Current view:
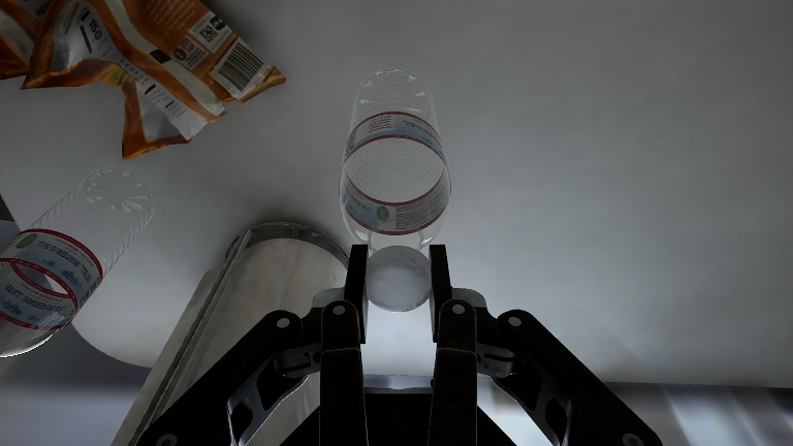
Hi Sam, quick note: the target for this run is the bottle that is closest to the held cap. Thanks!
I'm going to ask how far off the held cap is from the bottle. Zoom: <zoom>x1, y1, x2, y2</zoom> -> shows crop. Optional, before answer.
<zoom>340, 190, 470, 320</zoom>
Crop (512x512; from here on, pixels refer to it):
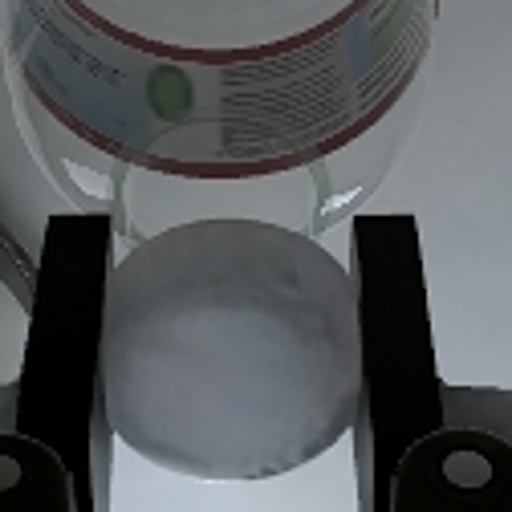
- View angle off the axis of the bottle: 39°
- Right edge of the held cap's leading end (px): (362, 322)
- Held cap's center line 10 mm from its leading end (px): (229, 384)
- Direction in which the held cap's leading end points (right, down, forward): [0.01, -0.57, 0.82]
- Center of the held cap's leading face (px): (230, 320)
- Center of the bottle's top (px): (218, 252)
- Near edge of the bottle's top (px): (219, 175)
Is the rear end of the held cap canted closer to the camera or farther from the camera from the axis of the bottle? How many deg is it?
0°
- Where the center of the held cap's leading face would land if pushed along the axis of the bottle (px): (231, 206)
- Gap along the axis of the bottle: 20 mm
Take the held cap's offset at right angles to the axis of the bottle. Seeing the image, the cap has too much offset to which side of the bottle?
The right
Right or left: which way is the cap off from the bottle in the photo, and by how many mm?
Right, 1 mm
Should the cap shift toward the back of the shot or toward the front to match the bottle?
Toward the back
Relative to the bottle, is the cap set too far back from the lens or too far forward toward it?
Too far forward toward the lens, 7 mm.
